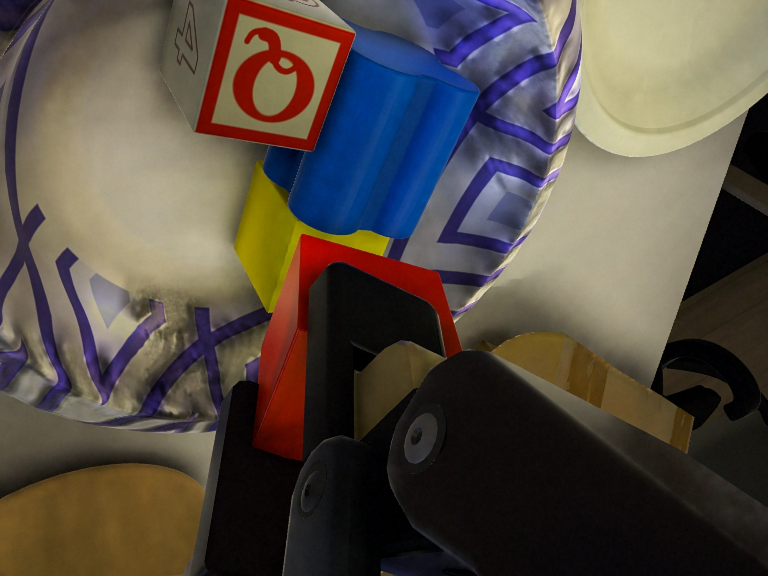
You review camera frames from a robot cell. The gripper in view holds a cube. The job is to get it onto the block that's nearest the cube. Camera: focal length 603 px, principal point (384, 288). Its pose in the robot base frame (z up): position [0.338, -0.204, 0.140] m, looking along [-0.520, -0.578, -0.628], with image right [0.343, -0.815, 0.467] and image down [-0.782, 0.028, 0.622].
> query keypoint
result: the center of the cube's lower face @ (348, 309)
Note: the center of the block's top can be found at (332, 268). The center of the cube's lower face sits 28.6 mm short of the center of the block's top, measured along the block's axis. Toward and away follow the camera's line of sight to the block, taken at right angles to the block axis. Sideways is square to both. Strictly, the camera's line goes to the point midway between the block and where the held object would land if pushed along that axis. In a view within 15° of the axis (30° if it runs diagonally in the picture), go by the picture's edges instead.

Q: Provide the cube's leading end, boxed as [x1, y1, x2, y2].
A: [261, 232, 439, 373]
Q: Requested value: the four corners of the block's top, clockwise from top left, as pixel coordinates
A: (296, 219), (397, 223), (361, 309), (266, 314)
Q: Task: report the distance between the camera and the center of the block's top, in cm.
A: 15.7 cm
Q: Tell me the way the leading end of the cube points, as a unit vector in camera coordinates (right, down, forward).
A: [-0.09, -0.57, 0.82]
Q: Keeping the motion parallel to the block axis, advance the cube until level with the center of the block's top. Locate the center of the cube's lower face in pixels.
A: (296, 231)
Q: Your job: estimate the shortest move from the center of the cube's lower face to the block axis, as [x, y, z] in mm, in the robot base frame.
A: [-11.3, -13.7, 0.0]
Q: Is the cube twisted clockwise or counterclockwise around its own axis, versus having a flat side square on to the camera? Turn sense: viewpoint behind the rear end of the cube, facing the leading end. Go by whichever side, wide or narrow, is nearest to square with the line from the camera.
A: clockwise
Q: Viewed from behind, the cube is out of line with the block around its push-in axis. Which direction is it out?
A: Clockwise
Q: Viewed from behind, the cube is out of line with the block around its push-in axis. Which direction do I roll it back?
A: Counterclockwise
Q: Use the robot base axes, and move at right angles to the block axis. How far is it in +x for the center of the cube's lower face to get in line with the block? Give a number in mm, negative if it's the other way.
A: -11.3
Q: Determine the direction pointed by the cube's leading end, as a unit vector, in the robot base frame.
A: [-0.01, -0.41, -0.91]
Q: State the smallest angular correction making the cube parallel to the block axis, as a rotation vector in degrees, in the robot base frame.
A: [24, -1, 0]
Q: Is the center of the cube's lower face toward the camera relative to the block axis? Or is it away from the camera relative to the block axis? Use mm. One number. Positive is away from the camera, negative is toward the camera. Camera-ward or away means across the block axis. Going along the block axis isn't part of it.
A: -17.6
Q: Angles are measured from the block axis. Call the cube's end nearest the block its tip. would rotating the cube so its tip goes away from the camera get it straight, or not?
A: no
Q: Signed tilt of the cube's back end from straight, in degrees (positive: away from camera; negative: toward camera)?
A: -18°
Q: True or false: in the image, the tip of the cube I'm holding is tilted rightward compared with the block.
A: True
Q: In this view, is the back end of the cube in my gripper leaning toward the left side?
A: Yes
